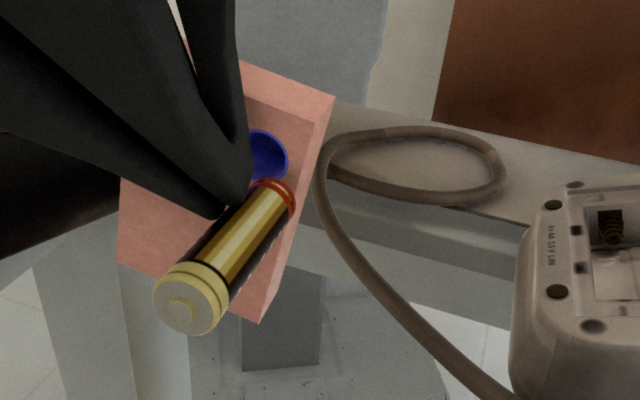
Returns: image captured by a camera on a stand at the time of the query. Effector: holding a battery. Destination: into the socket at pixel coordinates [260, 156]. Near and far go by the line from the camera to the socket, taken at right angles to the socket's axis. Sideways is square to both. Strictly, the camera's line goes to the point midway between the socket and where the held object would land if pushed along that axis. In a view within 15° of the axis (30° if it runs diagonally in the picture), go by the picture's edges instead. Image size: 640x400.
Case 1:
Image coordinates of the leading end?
(271, 200)
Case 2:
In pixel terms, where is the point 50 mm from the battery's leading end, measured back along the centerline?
(179, 312)
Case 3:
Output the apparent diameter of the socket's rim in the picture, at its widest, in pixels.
54 px
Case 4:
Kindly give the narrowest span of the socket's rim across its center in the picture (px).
43 px
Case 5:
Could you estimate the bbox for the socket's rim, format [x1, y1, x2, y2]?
[236, 132, 285, 180]
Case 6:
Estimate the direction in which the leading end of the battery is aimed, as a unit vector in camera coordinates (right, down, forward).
[0.28, -0.43, 0.86]
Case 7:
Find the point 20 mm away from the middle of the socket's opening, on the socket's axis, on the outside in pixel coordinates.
(230, 191)
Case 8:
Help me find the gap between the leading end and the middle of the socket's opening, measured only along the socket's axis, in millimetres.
13.2 mm
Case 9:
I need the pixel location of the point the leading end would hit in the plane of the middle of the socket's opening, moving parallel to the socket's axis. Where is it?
(288, 176)
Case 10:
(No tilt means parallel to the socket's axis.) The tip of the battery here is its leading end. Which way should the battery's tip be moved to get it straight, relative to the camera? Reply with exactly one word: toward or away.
toward
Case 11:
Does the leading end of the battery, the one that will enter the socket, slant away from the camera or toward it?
away
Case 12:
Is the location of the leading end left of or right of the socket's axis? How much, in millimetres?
Right, 9.9 mm
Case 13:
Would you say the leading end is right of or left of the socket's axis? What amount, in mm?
Right, 9.9 mm
